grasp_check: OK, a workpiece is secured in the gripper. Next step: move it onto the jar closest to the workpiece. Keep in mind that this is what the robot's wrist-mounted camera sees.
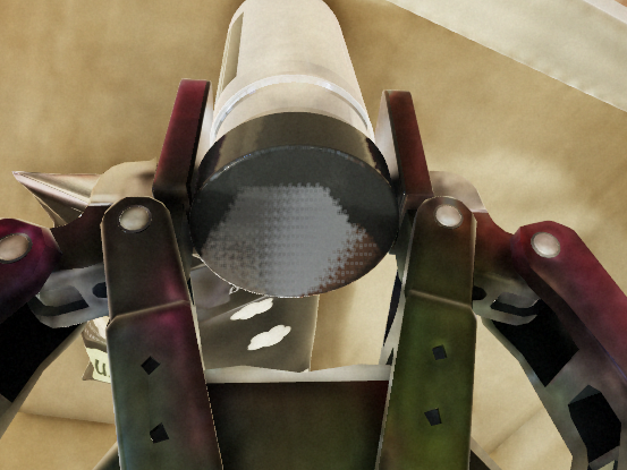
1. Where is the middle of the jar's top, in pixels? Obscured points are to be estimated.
[295, 181]
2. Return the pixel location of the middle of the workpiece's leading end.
[294, 194]
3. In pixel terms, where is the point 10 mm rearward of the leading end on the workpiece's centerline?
[296, 224]
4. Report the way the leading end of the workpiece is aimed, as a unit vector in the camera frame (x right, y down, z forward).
[-0.11, -0.64, 0.76]
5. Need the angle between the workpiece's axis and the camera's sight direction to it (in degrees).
40
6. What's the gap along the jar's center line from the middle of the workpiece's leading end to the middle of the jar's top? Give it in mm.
5.2 mm
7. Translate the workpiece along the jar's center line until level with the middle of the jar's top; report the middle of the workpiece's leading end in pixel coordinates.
[294, 181]
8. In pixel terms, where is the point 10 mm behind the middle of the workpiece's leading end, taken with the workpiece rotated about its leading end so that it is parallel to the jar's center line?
[296, 222]
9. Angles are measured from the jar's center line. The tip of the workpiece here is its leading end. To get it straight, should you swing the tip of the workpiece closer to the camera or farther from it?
farther
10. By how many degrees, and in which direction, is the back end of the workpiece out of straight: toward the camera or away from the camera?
4°, away from the camera
